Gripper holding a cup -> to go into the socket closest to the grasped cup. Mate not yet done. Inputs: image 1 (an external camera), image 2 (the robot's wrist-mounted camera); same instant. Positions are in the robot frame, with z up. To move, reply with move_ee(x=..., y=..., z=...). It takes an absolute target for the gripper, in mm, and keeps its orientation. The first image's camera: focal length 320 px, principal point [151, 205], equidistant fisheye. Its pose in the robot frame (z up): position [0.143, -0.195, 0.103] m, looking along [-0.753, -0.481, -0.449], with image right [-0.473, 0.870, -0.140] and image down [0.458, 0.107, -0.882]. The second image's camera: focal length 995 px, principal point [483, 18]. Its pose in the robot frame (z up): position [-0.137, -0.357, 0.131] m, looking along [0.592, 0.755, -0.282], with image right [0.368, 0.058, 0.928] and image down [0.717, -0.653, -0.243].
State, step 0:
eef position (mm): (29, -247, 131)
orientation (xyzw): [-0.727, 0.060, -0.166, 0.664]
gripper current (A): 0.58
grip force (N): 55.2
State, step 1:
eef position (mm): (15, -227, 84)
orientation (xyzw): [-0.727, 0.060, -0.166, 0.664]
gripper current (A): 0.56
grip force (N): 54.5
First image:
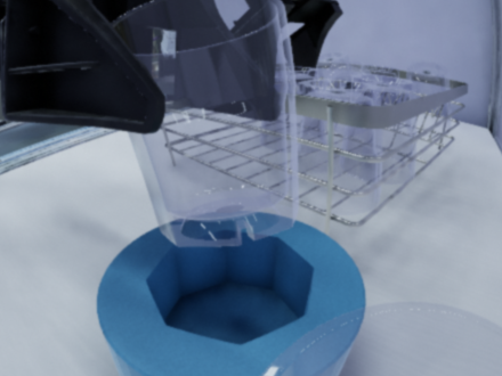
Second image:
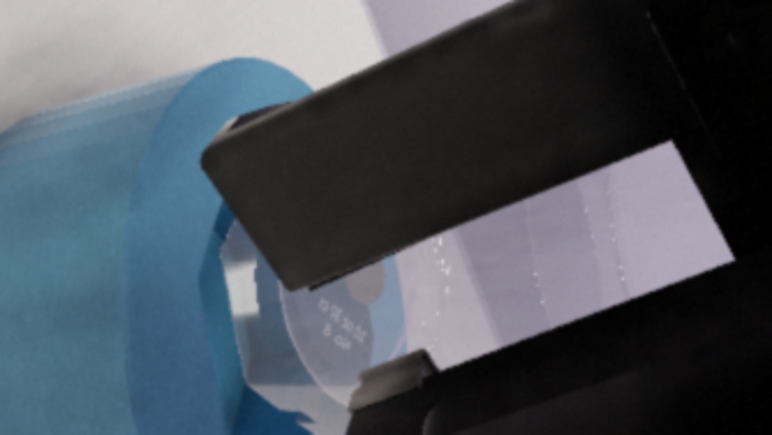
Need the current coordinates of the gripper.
(15, -227, 84)
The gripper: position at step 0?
(29, -247, 131)
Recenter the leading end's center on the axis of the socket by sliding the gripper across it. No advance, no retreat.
move_ee(x=30, y=-222, z=84)
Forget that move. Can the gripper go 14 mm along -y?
move_ee(x=15, y=-241, z=84)
